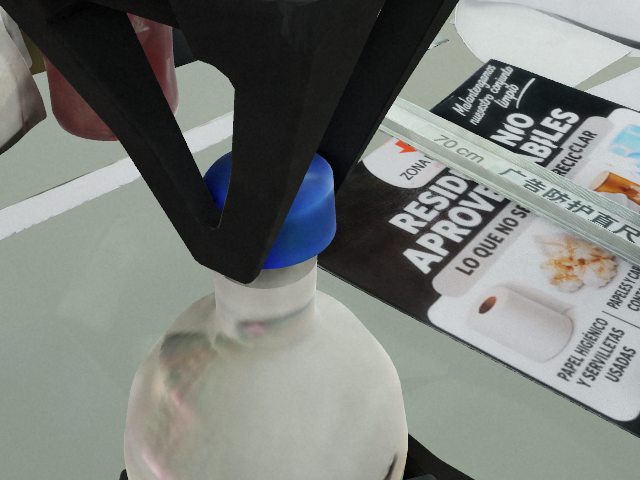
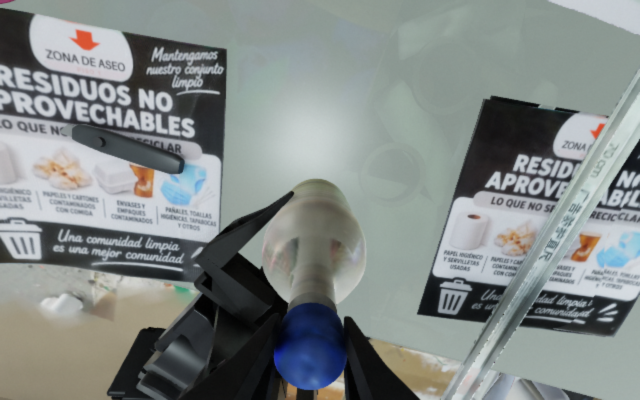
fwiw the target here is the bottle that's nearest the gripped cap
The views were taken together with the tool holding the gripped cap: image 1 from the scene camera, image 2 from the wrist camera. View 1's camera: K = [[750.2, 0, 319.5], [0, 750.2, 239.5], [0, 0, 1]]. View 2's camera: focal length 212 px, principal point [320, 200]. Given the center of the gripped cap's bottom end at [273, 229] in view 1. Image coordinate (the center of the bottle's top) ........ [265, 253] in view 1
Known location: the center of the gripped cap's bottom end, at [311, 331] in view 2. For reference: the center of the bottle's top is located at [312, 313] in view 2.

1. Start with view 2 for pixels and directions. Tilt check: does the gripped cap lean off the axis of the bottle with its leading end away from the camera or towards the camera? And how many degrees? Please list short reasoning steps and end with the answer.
If it were straight, the gripped cap would be seen about 46° from end-on
It's seen about 40° from end-on
Its back end leans 46 - 40 = 6° towards the camera, so its leading end points away from the camera
=> 6° away
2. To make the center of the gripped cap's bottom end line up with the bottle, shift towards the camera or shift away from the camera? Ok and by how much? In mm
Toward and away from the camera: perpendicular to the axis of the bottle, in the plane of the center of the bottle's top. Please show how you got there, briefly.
View 2: leading end at [311, 331], bottle at [312, 313]
View 1: leading end at [273, 229], bottle at [265, 253]
Let g be the gap along the axis, d the offset away from view 2's camera, and s the offset to the right in view 2
s ≈ 0.2 mm
In view 2 it looks 6.9 mm out along the axis: 0.68 g + 0.74 d = 6.9
In view 1 it looks 5.3 mm out along the axis: 0.77 g - 0.37 d + 0.52 s = 5.3
Solving: g = 7.8 mm, d = 2.2 mm
=> 2.2 mm towards
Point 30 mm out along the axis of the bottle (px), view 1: [263, 141]
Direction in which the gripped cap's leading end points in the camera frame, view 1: [0.06, 0.80, 0.59]
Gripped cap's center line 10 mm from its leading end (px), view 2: [310, 350]
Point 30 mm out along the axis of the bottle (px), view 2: [309, 380]
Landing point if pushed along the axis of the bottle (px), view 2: [312, 317]
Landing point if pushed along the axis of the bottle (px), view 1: [273, 256]
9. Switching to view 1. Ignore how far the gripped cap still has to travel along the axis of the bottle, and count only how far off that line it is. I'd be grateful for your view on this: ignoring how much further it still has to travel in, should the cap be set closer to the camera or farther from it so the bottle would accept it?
farther
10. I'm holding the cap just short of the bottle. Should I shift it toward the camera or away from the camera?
I should shift it away from the camera.
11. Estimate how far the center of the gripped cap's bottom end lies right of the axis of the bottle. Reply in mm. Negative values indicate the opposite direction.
1.9
